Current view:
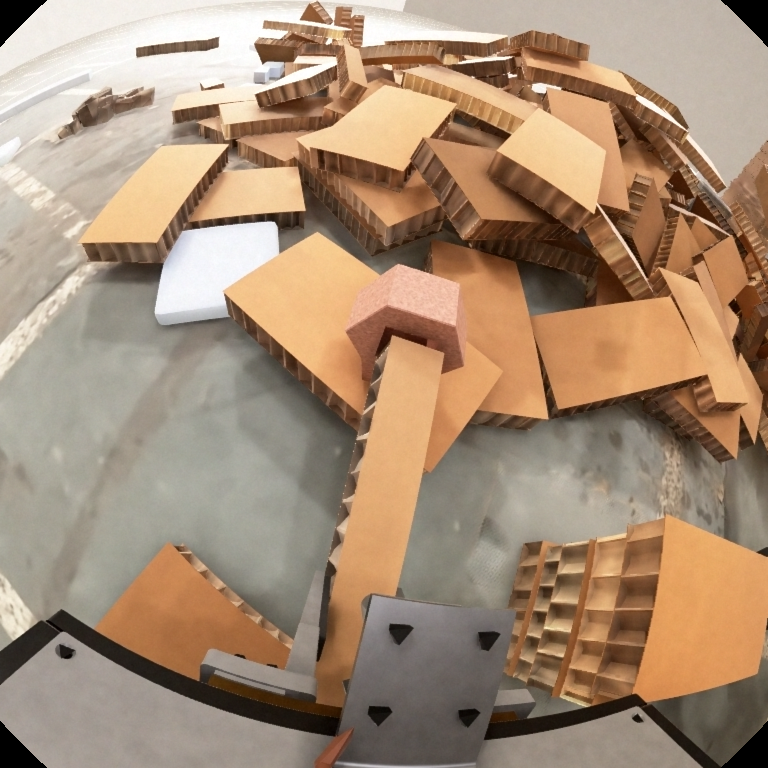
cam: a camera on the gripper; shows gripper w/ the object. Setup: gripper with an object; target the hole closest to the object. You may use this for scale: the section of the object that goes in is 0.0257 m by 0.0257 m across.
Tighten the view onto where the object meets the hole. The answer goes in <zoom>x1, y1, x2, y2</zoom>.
<zoom>240, 290, 560, 610</zoom>
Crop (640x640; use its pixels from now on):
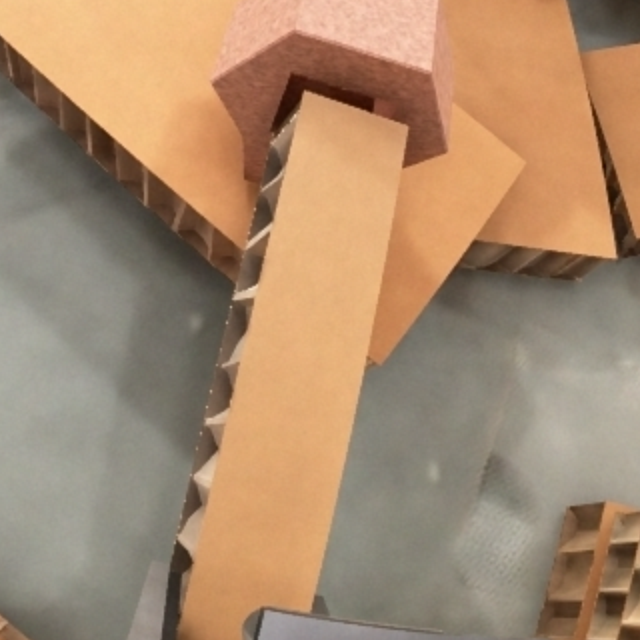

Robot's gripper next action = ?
Swing the object's tail end 10° toward the viewer, pivoting on its leading end. Roll it 6° anticlockwise, as seen from its tail end. Move the object 2 mm to the left and 3 mm away from the viewer. Then push it straight in.

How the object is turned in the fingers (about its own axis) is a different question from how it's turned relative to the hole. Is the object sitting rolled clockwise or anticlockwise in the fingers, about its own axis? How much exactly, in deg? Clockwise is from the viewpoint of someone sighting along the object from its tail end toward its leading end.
clockwise, 7°

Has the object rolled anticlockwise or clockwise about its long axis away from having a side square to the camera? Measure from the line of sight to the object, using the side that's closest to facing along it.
clockwise

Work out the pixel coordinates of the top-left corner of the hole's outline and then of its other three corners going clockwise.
(291, 71), (399, 104), (365, 159), (269, 131)

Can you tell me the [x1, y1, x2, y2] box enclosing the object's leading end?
[274, 90, 408, 159]

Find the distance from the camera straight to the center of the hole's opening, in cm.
17.5 cm

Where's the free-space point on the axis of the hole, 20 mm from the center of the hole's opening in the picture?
(317, 187)

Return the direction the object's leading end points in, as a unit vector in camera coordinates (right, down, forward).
[0.21, -0.92, 0.32]

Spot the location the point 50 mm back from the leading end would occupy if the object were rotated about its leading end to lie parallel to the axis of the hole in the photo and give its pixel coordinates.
(299, 322)

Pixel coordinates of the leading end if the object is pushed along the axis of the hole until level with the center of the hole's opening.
(340, 114)
